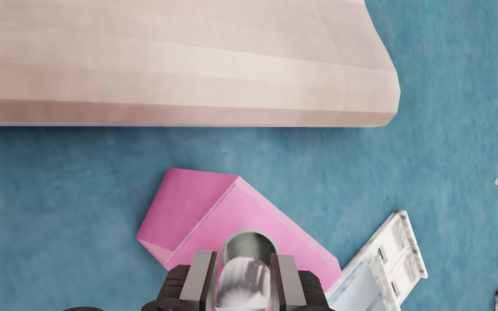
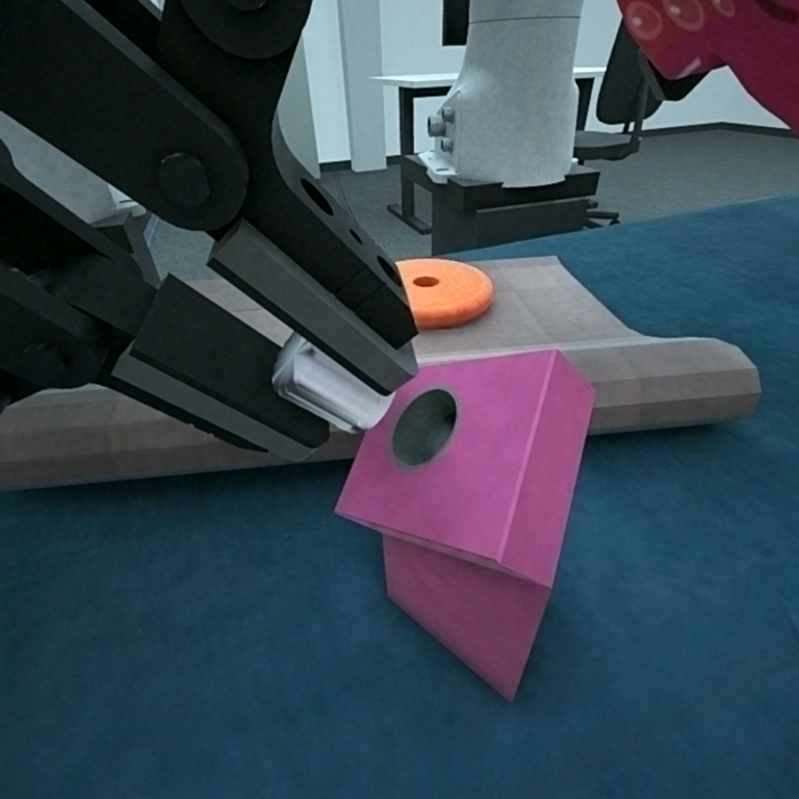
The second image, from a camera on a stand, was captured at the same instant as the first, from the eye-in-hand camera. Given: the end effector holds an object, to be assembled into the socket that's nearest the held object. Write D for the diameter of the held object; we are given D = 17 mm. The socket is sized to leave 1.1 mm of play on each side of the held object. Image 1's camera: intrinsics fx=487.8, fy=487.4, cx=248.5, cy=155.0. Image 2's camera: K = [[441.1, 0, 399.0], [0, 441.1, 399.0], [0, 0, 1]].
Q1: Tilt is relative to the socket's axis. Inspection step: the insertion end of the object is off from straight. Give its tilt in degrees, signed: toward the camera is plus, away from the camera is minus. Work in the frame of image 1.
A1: 4°

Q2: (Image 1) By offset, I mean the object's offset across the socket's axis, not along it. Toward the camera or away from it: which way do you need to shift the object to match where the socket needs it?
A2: Toward
